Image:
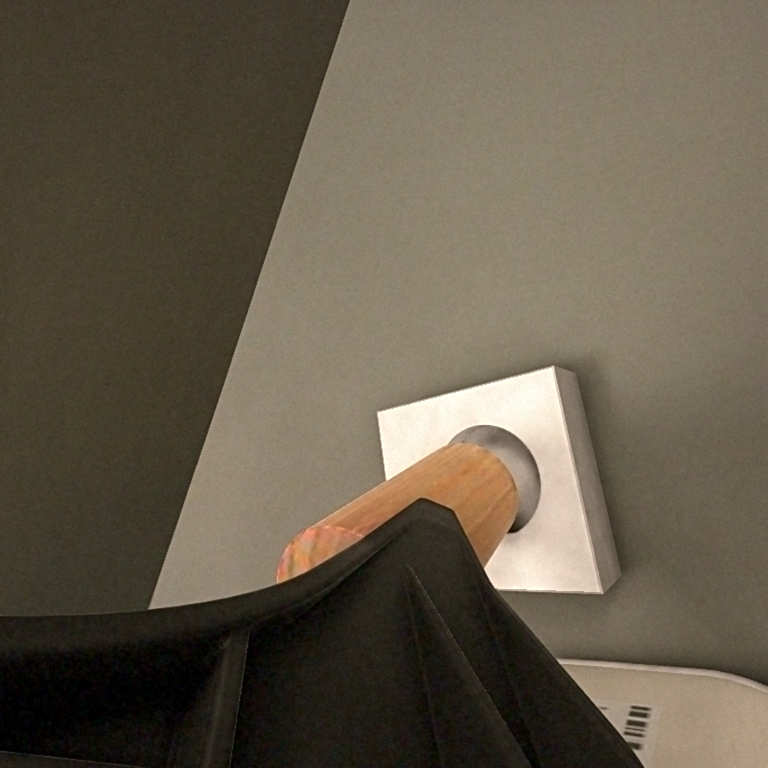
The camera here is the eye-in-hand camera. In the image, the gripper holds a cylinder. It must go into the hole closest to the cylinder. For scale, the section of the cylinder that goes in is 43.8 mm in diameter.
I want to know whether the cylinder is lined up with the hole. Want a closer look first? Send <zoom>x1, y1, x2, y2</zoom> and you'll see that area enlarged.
<zoom>380, 400, 590, 610</zoom>
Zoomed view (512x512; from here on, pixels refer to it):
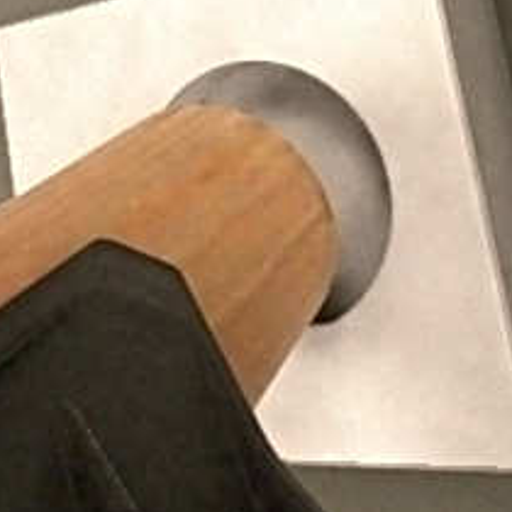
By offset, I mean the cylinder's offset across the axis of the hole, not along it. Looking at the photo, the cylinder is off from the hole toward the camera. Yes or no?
No
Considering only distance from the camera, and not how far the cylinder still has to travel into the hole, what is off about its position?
It is too far from the camera
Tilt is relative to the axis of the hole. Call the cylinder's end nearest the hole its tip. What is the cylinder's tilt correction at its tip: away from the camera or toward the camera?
The tip needs 6° toward the camera.
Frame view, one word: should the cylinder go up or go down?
up
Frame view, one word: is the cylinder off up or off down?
down
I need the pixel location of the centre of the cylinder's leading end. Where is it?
(209, 227)
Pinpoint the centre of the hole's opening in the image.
(256, 196)
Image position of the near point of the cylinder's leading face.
(330, 201)
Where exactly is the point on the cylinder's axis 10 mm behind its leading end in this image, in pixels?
(190, 246)
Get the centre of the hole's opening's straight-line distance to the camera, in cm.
20.9 cm
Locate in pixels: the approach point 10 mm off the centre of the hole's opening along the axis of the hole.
(230, 201)
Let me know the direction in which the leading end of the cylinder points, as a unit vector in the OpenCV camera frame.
[0.48, -0.11, 0.87]
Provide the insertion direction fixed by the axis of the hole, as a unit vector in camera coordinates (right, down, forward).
[0.63, 0.08, 0.78]
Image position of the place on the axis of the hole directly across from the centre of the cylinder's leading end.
(232, 200)
